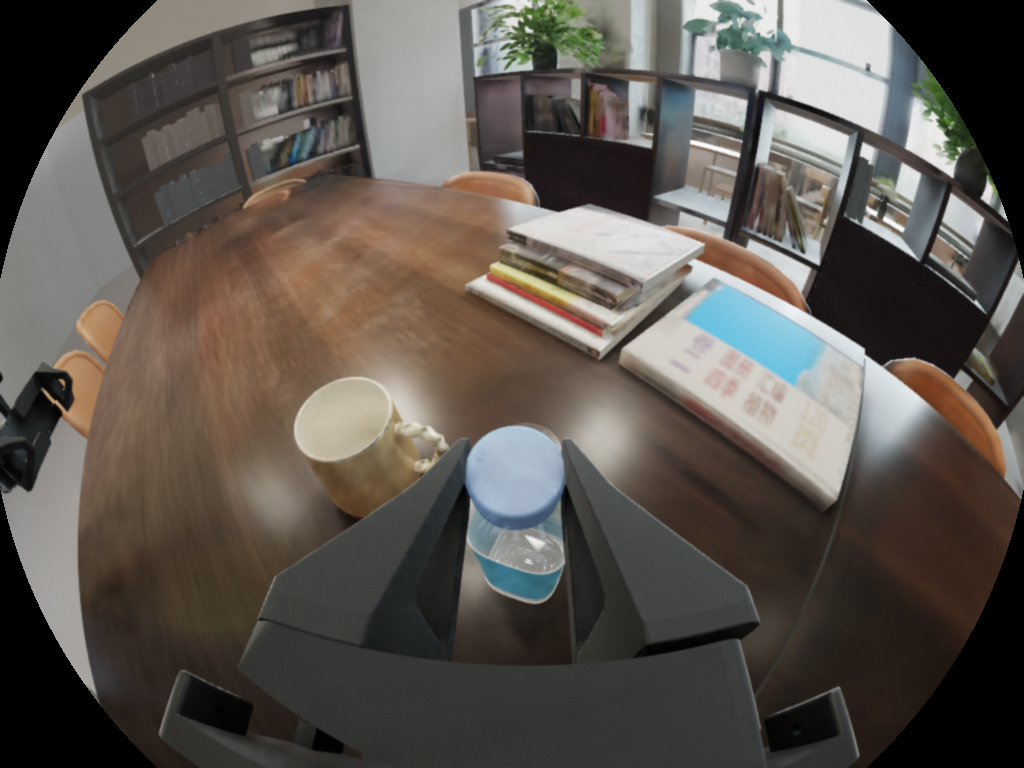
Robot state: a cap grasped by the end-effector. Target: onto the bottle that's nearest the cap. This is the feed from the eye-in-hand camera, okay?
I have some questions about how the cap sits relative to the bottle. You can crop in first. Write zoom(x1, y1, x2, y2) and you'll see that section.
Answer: zoom(350, 350, 640, 640)
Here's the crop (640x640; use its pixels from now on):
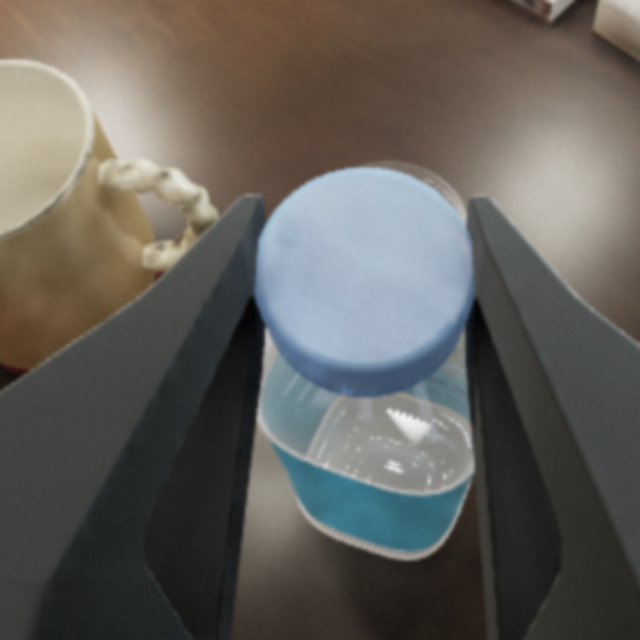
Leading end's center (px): [365, 299]
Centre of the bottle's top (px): [388, 221]
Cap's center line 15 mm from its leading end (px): [364, 266]
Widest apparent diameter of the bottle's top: 159 px
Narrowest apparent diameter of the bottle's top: 130 px
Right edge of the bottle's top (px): [468, 219]
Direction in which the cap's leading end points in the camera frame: [0.02, 0.56, 0.83]
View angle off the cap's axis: 18 degrees
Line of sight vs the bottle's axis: 34 degrees
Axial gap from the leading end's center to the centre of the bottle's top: 4.4 mm
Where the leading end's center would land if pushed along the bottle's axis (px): [366, 313]

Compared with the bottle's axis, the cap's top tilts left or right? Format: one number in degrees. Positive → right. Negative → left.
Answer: 0

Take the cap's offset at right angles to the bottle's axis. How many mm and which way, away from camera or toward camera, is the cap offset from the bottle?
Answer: 17.4 mm toward the camera.

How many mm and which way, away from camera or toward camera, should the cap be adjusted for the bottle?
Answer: 17.4 mm away from the camera.

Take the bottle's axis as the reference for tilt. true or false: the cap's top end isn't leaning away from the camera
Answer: true

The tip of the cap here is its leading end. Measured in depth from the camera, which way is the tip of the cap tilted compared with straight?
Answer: Away from the camera
